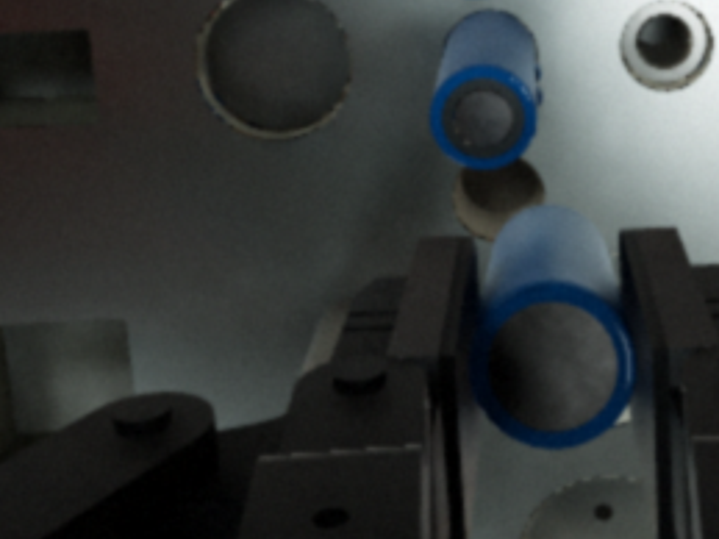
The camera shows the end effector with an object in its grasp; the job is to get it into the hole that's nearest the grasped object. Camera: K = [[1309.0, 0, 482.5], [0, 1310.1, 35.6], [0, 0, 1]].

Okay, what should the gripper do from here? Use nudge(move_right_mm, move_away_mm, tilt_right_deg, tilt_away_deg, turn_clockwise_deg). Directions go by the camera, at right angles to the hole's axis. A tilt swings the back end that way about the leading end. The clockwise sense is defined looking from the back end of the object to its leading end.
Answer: nudge(-8.9, 11.4, 1, 11, 0)
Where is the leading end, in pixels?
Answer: (549, 261)
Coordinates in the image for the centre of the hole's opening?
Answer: (498, 197)
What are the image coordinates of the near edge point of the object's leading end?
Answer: (549, 203)
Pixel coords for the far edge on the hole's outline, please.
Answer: (499, 240)
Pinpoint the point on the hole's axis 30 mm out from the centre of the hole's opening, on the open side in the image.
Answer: (496, 249)
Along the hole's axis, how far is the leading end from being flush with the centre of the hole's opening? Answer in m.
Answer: 0.0663 m
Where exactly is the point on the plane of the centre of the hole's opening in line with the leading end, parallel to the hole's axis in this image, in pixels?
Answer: (540, 143)
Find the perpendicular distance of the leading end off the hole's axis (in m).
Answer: 0.0144 m
